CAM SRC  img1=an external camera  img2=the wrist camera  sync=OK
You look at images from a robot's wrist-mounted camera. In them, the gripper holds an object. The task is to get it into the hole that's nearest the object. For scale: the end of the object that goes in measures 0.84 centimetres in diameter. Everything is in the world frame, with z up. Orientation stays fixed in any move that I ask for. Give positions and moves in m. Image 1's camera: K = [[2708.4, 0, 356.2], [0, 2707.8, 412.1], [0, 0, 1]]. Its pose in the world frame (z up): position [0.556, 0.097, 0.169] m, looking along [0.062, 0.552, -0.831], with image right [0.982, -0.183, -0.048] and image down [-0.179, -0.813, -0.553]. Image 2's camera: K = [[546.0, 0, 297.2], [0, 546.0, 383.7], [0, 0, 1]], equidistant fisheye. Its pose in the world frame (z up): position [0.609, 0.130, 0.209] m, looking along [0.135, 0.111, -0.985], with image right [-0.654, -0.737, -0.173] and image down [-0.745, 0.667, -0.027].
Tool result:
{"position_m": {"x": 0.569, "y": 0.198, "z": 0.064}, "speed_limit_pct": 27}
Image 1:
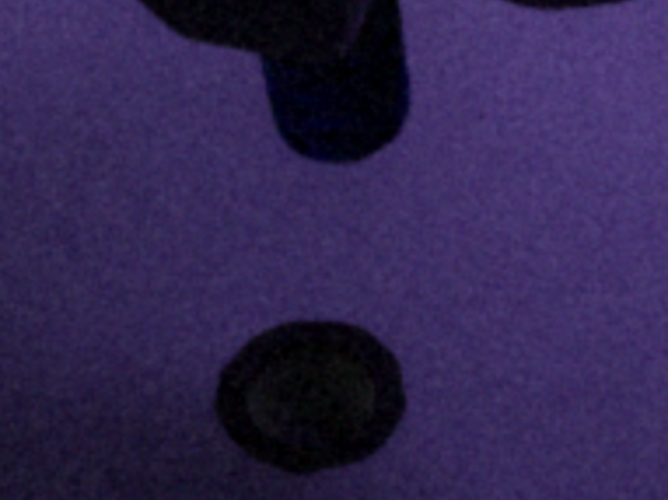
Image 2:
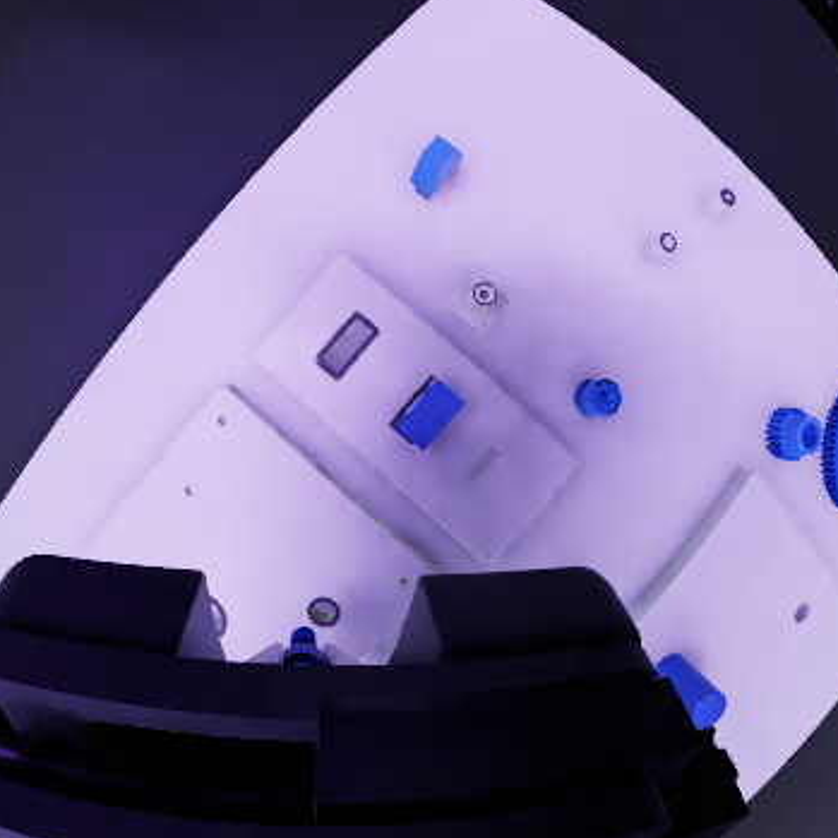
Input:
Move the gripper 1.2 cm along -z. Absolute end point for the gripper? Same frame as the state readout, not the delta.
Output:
{"x": 0.569, "y": 0.198, "z": 0.052}

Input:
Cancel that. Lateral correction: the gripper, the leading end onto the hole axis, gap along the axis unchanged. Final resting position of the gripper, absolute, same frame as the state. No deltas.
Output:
{"x": 0.565, "y": 0.197, "z": 0.064}

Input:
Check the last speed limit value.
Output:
27%
